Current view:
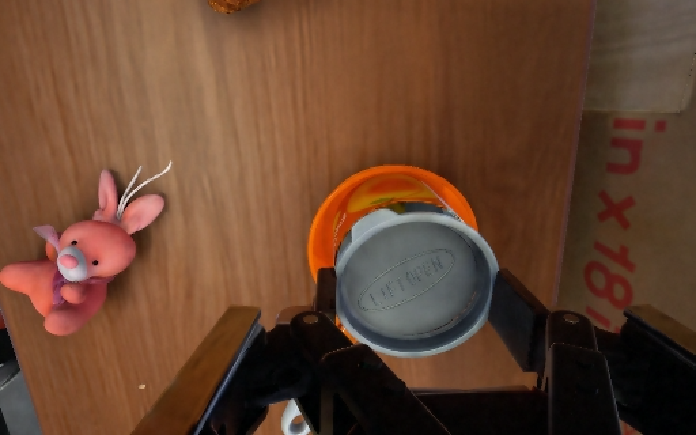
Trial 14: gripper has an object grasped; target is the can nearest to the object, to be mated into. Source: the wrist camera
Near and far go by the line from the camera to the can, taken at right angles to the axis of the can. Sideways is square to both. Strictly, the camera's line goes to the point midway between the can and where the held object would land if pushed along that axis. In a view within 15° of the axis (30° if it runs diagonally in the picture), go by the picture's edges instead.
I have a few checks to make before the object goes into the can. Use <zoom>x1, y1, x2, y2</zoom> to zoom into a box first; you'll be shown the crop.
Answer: <zoom>230, 190, 470, 430</zoom>
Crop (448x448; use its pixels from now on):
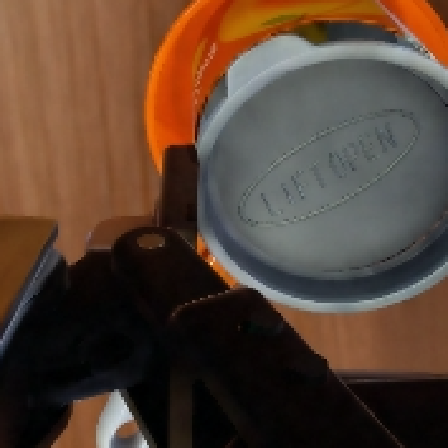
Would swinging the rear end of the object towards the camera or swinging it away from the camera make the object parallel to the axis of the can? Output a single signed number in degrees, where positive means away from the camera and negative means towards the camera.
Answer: -4
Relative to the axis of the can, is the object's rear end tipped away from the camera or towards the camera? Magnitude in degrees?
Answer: away, 4 degrees
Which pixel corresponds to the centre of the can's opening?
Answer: [328, 145]
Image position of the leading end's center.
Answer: [338, 166]
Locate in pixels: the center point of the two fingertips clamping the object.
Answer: [336, 170]
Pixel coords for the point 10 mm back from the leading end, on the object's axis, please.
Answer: [346, 191]
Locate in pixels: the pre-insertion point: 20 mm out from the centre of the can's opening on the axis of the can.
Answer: [345, 185]
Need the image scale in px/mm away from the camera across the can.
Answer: 3.8
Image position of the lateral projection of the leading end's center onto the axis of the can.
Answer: [338, 168]
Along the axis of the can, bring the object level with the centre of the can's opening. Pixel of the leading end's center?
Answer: [328, 143]
